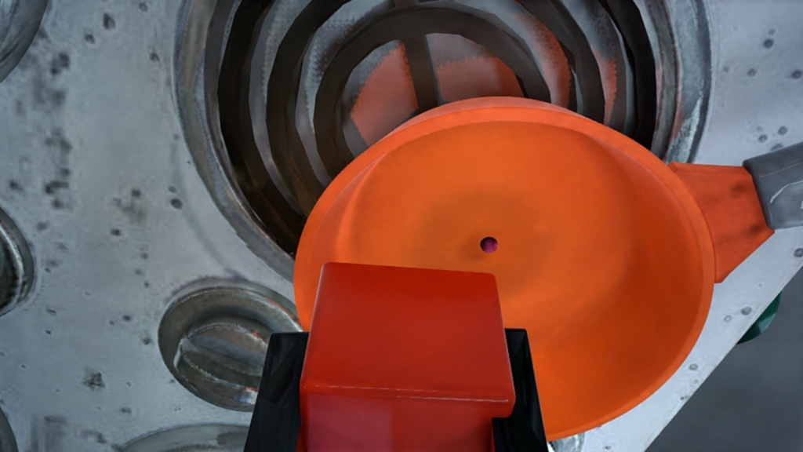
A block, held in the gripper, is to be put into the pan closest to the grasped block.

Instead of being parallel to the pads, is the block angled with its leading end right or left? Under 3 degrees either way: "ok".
ok

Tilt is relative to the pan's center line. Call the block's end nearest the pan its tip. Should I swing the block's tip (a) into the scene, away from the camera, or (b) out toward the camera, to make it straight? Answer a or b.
a

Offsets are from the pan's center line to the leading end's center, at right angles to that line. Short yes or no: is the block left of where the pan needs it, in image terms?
Yes

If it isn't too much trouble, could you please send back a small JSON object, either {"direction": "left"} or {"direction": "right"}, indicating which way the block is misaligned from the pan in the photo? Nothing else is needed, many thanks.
{"direction": "left"}

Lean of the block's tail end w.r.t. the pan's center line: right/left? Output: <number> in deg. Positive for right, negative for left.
4

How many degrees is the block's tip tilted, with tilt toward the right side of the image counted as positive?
-4°

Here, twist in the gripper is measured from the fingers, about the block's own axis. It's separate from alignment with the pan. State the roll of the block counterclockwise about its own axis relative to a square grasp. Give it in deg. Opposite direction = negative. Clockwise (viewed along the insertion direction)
-7

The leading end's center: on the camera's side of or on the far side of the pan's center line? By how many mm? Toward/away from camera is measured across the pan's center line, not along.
10.5 mm to the camera's side

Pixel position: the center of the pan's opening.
[498, 302]

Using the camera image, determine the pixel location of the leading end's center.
[403, 327]

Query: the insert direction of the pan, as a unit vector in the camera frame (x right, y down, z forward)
[0.08, -0.50, 0.86]

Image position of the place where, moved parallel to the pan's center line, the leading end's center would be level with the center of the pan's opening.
[411, 260]

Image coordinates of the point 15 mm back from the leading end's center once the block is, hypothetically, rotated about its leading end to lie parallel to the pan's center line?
[395, 385]

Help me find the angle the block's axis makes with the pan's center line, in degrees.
5

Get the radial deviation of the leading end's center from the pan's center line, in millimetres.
21.6
